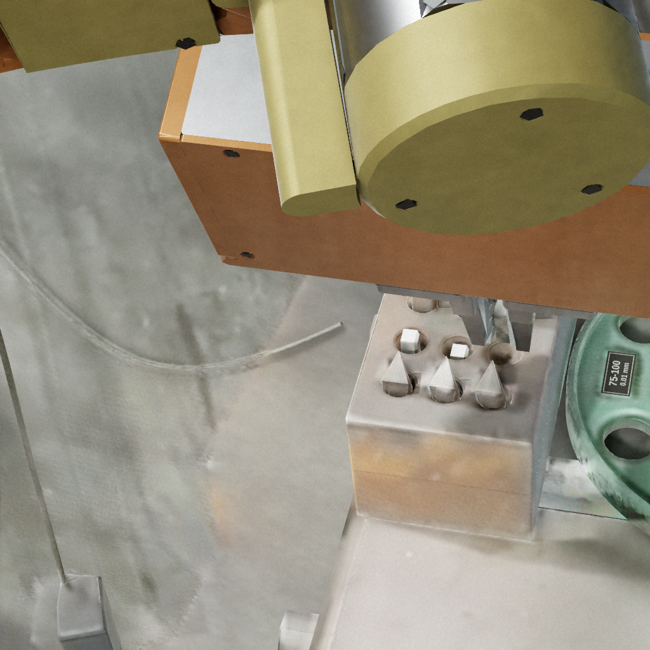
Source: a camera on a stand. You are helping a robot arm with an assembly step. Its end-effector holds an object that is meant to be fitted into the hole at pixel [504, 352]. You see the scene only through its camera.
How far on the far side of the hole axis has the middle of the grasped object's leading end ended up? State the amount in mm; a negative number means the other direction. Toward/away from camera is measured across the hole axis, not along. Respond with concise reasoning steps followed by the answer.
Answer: Bottom at (506,335), hole at (504,352)
Gap along the axis ≈ 15.8 mm
Pushed straight in, it lands at (506,365)
Its miss has a component of 12.7 px closer to the camera
Scale that way ≈ 2.12 px/mm
Offset = 12.7 / 2.12 = 6.0 mm
=> -6.0

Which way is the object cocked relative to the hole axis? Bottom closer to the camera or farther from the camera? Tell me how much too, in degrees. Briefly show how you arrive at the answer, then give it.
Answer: If it were straight, the object would be seen about 43° from end-on
It's seen about 23° from end-on
Its tail end leans 43 - 23 = 20° closer to the camera, so its bottom points farther from the camera
=> 20 degrees farther

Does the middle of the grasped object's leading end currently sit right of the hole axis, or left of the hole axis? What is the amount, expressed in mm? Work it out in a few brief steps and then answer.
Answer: Bottom at (506,335), hole at (504,352)
Gap along the axis ≈ 15.8 mm
Pushed straight in, it lands at (506,365)
Its miss has a component of 1.8 px right
Scale that way ≈ 2.85 px/mm
Offset = 1.8 / 2.85 = 0.6 mm
=> 0.6 mm right

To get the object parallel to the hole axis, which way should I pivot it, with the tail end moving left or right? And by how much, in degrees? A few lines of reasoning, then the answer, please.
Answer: Bottom at (506,335)
20 mm back along its center line: (504,311)
If it were straight, that would be at (506,294)
The difference has a component of 2.3 px left
At about 3.0 px/mm, that's 2.3 / 3.0 = 0.8 mm
Its tail end leans asin(0.8 / 20) = 2° that way, so its bottom points right
=> 2 degrees right
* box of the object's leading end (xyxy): [496, 326, 516, 343]
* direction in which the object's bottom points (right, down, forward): [0.14, 0.39, 0.91]
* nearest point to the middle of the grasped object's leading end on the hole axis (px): (504,322)
